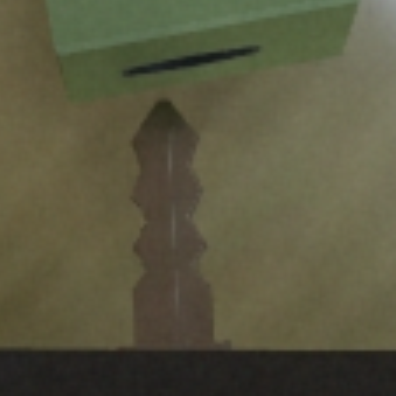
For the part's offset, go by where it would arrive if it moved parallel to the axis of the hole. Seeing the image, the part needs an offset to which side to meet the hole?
The right

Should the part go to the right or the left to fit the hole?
It should go to the right.

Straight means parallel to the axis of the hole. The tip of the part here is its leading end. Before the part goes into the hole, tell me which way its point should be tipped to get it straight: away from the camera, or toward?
Toward

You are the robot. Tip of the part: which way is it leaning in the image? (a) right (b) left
a

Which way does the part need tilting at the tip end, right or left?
Left
